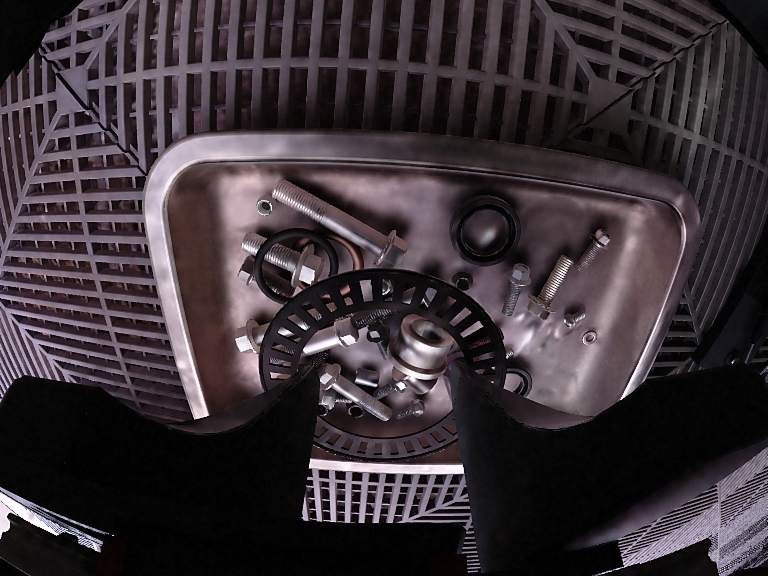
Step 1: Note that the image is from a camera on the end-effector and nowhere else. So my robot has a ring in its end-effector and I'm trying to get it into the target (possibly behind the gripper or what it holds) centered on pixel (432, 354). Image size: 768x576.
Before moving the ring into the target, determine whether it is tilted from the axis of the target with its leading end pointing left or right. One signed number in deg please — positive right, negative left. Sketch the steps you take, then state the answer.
Leading end at [382, 381]
10 mm back along its center line: [382, 399]
If it were straight, that would be at [382, 399]
The difference has a component of 0.1 px right
At about 2.78 px/mm, that's 0.1 / 2.78 = 0.0 mm
Its back end leans asin(0.0 / 10) = 0° that way
Final answer: 0
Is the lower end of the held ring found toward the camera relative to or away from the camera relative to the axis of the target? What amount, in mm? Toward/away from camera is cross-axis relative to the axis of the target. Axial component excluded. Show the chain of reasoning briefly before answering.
Leading end at [382, 381], target at [432, 354]
Gap along the axis ≈ 30.4 mm
Pushed straight in, it lands at [383, 336]
Its miss has a component of 22.1 px toward the camera
Scale that way ≈ 1.78 px/mm
Offset = 22.1 / 1.78 = 12.4 mm
Final answer: 12.4 mm toward
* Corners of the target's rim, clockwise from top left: [156, 163], [696, 207], [590, 455], [219, 446]
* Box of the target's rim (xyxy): [156, 163, 696, 455]
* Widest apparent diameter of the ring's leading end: 244 px
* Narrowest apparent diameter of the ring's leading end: 190 px
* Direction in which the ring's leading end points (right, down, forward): [0.01, -0.45, 0.89]
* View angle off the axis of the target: 38°
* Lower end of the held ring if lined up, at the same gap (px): [439, 400]
